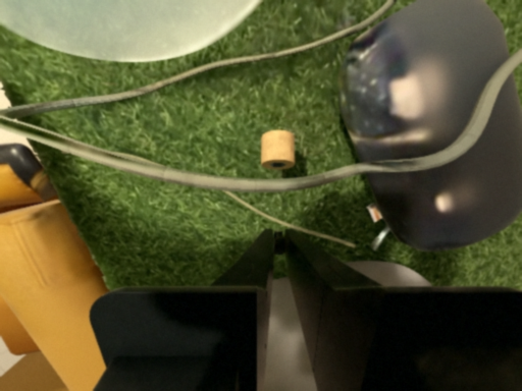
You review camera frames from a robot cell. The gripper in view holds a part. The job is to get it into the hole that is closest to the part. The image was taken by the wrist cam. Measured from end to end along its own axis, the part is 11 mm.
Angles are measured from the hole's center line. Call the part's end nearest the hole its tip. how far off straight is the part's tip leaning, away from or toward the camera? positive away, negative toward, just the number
-15°

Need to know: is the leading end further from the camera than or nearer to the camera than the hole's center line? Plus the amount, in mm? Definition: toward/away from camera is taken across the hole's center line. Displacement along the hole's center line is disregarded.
4.2 mm nearer

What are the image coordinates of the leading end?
(278, 231)

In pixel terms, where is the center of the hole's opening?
(277, 164)

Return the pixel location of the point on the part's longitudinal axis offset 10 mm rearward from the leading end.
(278, 249)

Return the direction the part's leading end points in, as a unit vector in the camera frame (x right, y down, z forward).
[0.01, -0.99, -0.12]

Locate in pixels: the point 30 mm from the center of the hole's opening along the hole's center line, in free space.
(277, 217)

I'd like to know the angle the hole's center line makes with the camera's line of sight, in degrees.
73

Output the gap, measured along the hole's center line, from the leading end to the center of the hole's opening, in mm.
37.2

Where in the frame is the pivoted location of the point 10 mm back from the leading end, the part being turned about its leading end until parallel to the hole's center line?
(278, 250)

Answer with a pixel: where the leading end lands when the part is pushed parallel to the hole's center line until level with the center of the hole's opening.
(278, 162)
